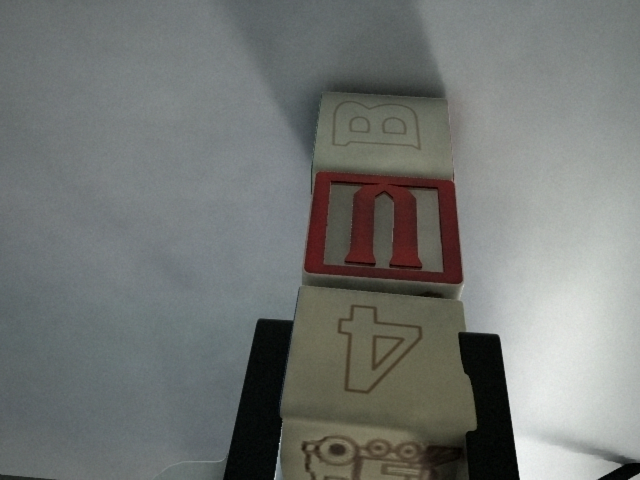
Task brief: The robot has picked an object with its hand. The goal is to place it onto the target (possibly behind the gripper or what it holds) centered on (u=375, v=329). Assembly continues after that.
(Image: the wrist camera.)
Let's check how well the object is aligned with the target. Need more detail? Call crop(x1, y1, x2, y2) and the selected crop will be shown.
crop(260, 190, 550, 480)
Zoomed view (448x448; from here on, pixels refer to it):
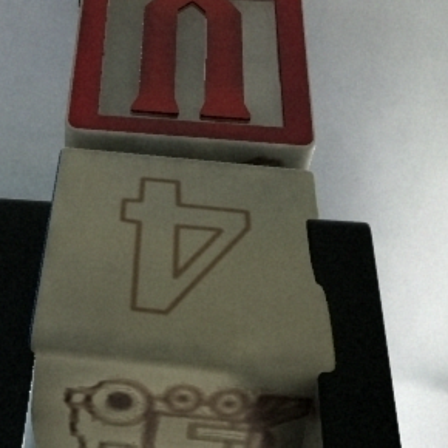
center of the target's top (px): x=179, y=215
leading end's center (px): x=175, y=233
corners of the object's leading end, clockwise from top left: x=60, y=140, x=314, y=164, x=276, y=314, x=55, y=292
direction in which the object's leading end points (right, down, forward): [0.09, -0.63, 0.77]
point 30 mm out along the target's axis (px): x=172, y=441
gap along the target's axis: 3 mm
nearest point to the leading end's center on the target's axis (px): x=178, y=233
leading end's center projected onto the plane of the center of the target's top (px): x=175, y=214
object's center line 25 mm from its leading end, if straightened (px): x=169, y=421
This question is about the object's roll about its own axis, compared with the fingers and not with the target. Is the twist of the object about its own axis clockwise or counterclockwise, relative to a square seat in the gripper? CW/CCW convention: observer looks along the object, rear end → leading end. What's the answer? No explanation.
clockwise
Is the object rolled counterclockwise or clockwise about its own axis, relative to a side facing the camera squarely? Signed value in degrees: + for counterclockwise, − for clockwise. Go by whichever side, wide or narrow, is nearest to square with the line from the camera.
-4
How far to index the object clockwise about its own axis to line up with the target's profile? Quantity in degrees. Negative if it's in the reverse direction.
-1
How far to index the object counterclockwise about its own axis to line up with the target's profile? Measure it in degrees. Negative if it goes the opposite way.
1
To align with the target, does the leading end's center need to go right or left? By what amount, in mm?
0 mm
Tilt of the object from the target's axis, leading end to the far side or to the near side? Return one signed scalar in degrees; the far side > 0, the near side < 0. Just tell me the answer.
8
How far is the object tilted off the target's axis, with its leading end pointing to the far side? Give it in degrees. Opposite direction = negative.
8
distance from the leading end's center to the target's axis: 0 mm
